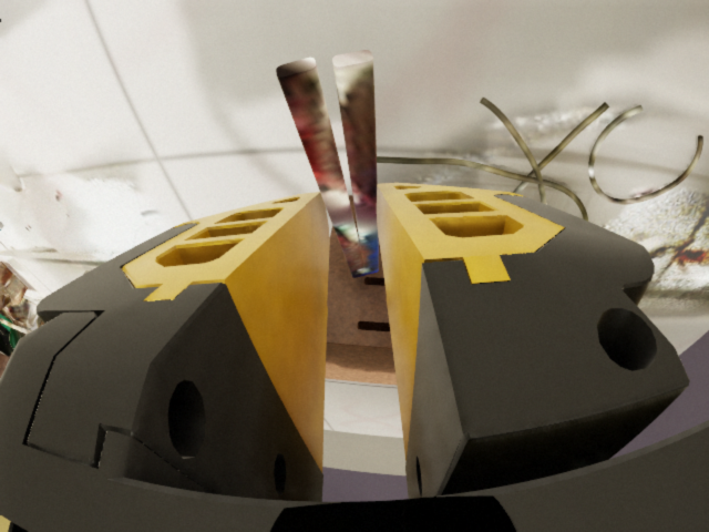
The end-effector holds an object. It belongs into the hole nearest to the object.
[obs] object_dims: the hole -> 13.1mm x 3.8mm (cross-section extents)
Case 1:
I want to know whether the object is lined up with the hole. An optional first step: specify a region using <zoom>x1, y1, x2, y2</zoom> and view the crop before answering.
<zoom>310, 190, 440, 320</zoom>
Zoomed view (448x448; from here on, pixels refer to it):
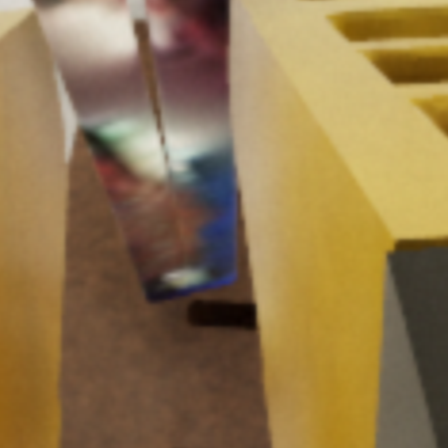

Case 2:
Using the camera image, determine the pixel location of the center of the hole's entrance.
(241, 315)

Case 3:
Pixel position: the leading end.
(190, 282)

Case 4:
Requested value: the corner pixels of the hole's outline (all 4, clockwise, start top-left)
(188, 299), (297, 305), (295, 331), (184, 325)

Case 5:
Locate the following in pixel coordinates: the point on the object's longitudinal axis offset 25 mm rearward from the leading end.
(175, 207)

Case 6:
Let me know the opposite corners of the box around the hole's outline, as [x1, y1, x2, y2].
[184, 299, 297, 331]

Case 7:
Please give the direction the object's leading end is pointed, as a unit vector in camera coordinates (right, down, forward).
[0.08, 0.31, 0.95]

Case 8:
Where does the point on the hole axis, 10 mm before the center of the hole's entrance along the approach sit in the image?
(237, 264)

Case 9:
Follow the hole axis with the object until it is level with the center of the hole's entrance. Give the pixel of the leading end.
(192, 305)

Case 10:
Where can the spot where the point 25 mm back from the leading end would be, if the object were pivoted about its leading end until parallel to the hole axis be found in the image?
(172, 137)

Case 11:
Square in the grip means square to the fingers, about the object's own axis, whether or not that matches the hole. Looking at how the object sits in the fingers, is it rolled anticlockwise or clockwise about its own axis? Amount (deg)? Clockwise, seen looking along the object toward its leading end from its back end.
10° anticlockwise

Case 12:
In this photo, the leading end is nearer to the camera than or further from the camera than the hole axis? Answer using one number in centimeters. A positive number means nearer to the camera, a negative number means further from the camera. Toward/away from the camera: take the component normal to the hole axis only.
-0.21

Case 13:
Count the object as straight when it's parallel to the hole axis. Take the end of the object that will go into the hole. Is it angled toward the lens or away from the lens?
Away from the lens

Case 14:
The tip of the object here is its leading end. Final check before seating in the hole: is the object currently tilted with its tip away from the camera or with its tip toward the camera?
It is tilted with its tip 19° away from the camera.

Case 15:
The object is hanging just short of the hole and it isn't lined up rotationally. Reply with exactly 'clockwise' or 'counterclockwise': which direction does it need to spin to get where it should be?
clockwise

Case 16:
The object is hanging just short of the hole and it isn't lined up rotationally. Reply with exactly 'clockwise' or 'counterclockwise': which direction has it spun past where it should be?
counterclockwise

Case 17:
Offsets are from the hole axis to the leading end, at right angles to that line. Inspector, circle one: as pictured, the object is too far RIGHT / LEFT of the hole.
Left
